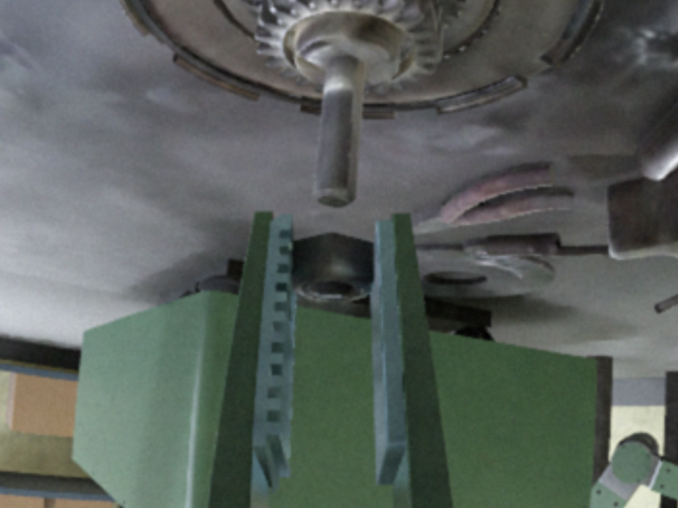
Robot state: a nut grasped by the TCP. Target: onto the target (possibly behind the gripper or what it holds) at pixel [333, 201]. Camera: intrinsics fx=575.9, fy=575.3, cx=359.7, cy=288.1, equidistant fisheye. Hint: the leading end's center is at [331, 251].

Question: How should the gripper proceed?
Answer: Tilt the nut's tail end 4° left and 8° away from the camera, pivoting on its leading end. Move the nut 0.5 mm left and 0.5 mm away from the camera. Then push it straight on.

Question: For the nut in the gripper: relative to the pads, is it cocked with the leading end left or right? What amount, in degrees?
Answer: 0°
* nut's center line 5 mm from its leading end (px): [331, 274]
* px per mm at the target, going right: 4.7
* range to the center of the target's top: 12.3 cm
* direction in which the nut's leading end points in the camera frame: [-0.01, -0.94, 0.33]
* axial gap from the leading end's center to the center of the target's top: 11.2 mm
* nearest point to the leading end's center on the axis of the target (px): [329, 252]
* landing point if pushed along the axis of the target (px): [336, 201]
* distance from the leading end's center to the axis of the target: 0.7 mm
